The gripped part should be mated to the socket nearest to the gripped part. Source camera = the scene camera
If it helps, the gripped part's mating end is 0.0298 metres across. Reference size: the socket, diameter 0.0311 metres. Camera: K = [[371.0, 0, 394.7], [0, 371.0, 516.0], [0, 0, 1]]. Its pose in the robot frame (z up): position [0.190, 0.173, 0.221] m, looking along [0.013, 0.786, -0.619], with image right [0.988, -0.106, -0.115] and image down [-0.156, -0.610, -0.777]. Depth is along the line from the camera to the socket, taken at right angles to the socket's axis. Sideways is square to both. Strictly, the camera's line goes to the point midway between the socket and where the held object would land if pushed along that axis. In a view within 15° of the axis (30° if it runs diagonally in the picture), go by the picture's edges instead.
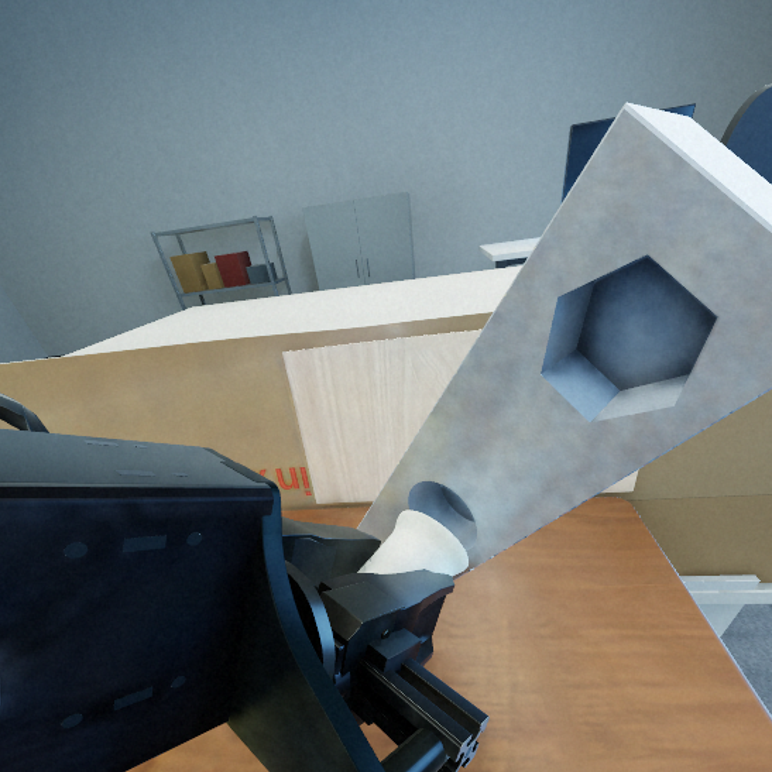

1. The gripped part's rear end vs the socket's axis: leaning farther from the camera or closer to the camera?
Farther
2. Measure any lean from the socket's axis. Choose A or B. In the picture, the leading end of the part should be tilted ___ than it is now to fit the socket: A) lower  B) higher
A
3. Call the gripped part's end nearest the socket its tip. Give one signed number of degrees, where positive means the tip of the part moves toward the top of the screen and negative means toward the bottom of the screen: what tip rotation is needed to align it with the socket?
-7
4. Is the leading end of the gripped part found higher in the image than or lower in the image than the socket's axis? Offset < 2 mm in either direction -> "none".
Lower
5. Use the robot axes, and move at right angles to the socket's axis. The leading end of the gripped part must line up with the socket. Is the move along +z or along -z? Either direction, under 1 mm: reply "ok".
+z
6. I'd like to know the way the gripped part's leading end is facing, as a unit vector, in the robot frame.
[0.73, 0.65, 0.23]
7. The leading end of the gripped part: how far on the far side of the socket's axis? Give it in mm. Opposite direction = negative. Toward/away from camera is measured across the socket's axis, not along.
-0.5
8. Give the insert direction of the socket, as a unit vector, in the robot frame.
[0.74, 0.67, 0.00]
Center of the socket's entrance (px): (440, 518)
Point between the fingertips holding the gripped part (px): (400, 578)
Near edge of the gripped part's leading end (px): (447, 529)
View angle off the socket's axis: 52°
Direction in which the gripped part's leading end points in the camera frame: [0.62, -0.69, 0.38]
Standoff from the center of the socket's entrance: 9.8 mm
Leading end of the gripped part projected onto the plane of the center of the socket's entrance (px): (448, 525)
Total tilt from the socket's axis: 13°
